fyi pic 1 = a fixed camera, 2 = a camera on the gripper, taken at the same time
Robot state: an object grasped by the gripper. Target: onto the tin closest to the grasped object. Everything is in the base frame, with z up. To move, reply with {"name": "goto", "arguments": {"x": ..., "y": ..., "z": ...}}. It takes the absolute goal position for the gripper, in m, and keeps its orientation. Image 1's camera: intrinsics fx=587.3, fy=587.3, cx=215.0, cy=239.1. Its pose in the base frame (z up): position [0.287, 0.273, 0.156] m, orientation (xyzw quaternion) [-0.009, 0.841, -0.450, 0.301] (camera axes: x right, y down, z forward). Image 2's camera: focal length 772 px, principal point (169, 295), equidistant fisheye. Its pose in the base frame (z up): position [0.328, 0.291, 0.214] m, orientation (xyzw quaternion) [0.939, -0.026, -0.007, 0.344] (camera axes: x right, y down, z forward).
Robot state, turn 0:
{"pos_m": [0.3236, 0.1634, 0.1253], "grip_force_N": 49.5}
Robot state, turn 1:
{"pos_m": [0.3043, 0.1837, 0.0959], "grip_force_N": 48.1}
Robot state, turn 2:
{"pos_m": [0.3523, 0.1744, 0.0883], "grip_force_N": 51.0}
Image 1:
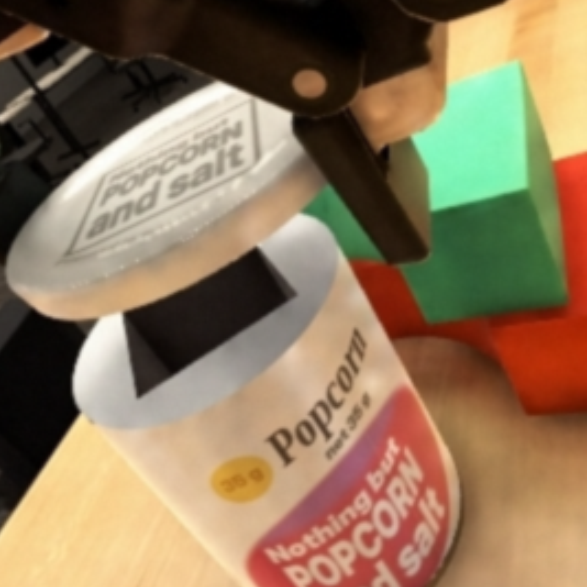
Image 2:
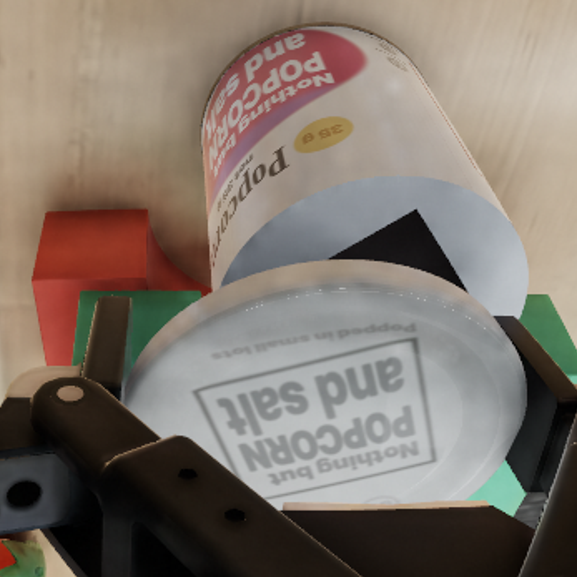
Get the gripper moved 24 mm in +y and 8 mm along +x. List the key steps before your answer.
Now at [0.3523, 0.1744, 0.0883]
Move by [0.0080, 0.0240, 0.0000]
x: 0.3523 + 0.0080 = 0.3603
y: 0.1744 + 0.0240 = 0.1984
z: 0.0883 + 0.0000 = 0.0883
Answer: {"name": "goto", "arguments": {"x": 0.3603, "y": 0.1984, "z": 0.0883}}
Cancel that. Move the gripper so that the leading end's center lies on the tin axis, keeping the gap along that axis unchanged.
{"name": "goto", "arguments": {"x": 0.3698, "y": 0.1727, "z": 0.0883}}
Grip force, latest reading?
51.0 N
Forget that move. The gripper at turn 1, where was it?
[0.3043, 0.1837, 0.0959]
